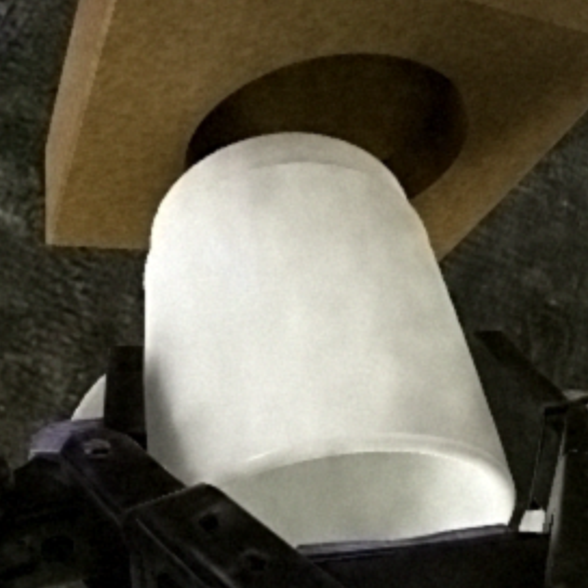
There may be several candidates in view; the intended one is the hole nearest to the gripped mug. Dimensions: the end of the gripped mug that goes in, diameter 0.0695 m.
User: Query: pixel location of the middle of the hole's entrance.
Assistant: (329, 154)
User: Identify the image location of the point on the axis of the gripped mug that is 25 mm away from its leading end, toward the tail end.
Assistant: (294, 309)
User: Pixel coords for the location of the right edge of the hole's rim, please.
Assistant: (468, 125)
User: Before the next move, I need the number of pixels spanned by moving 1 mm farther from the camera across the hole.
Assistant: 2.2
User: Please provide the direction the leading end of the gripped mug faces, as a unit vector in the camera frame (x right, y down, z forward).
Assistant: [-0.06, -0.67, 0.74]
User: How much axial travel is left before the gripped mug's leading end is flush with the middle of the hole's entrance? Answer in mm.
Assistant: 17.2 mm
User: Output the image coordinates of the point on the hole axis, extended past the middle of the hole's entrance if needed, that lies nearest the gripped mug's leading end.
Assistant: (343, 210)
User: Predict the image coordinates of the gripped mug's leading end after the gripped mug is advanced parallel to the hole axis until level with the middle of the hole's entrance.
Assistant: (271, 183)
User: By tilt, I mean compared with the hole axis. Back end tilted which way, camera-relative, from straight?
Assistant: Toward the camera.
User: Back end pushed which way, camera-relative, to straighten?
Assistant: Away from the camera.
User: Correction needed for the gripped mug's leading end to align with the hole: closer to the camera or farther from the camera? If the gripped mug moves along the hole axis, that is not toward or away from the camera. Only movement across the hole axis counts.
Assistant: closer
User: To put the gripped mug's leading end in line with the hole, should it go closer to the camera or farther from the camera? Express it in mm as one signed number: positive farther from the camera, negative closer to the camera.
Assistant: -7.2
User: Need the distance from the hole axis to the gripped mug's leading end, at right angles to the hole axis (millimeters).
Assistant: 18.0
